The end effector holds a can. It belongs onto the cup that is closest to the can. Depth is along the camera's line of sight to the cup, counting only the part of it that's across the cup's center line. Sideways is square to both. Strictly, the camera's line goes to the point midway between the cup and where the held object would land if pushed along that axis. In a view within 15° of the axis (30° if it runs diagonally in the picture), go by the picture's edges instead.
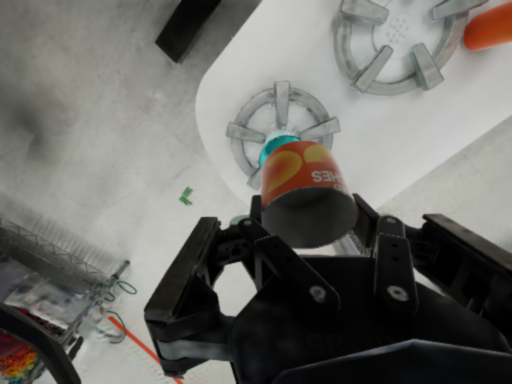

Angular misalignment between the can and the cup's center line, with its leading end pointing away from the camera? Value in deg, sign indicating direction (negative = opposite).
-17

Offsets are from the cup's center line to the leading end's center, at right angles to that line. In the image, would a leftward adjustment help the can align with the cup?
Yes

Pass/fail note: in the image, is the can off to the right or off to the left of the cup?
Off to the right

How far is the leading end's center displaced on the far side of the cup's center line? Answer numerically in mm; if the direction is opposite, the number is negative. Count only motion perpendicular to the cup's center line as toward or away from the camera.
+10

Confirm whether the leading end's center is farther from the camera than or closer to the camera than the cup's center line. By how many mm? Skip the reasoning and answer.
farther, 10 mm

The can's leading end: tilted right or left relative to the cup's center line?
right

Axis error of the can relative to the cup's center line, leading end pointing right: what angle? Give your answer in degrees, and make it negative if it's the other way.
+7
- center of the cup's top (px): (285, 162)
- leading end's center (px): (298, 173)
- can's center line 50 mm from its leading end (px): (307, 216)
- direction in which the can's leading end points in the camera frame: [0.02, -0.67, 0.74]
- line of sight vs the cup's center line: 17 deg

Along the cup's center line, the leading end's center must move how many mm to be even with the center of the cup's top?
Can't tell exactly at this size: about 0 to 18 mm. A closer look would help.
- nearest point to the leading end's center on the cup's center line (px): (286, 166)
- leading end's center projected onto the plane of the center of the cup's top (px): (296, 168)
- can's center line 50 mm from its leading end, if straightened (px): (309, 198)
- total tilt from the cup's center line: 18 deg
